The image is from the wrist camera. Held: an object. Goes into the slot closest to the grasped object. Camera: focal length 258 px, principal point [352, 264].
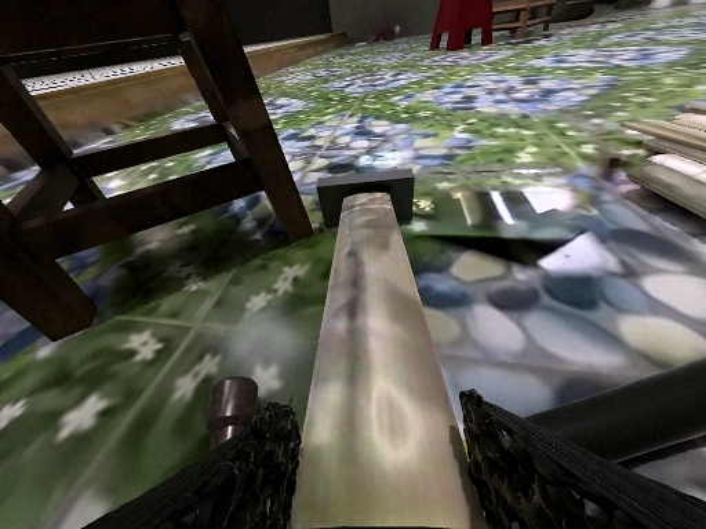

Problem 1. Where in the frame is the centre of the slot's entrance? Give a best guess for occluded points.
[370, 188]
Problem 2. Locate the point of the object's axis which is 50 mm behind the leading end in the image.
[367, 215]
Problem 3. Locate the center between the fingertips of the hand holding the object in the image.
[376, 422]
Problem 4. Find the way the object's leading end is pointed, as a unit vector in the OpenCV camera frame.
[0.03, -0.53, 0.85]
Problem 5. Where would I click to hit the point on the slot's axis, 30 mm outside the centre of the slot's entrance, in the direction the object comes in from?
[371, 202]
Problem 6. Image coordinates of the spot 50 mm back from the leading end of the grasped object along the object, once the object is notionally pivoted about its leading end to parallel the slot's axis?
[368, 225]
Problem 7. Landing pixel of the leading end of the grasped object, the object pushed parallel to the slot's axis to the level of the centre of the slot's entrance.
[365, 183]
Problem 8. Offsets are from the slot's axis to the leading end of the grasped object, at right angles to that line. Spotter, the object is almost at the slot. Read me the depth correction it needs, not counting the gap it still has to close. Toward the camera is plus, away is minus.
-7.5 mm
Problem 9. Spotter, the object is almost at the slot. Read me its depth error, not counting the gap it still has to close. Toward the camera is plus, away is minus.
+7.5 mm
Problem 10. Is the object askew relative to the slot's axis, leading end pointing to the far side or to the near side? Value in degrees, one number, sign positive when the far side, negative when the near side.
11
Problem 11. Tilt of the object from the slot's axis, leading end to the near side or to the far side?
Far side
